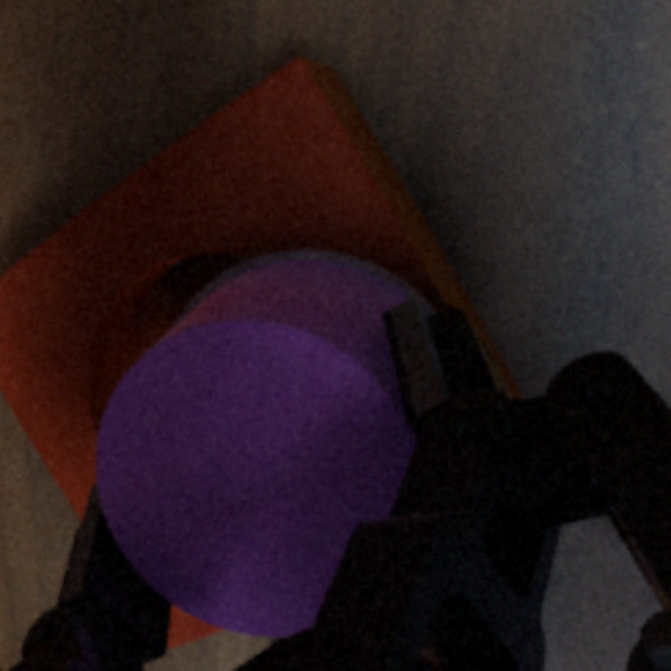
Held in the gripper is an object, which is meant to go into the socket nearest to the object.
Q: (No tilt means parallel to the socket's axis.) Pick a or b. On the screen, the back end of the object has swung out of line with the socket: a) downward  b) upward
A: b
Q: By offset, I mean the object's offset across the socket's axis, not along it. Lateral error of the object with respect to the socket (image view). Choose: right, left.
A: Right
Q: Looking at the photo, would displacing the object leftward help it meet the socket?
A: Yes
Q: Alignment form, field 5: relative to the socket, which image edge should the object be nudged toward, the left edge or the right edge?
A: Left edge
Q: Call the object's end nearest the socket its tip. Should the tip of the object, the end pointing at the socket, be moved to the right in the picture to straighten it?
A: Yes
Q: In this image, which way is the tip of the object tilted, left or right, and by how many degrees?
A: Left, 4.2 degrees
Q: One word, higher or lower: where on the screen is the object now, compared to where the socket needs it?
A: higher
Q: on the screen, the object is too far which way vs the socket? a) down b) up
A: b
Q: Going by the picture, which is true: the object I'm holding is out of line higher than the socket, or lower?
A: higher
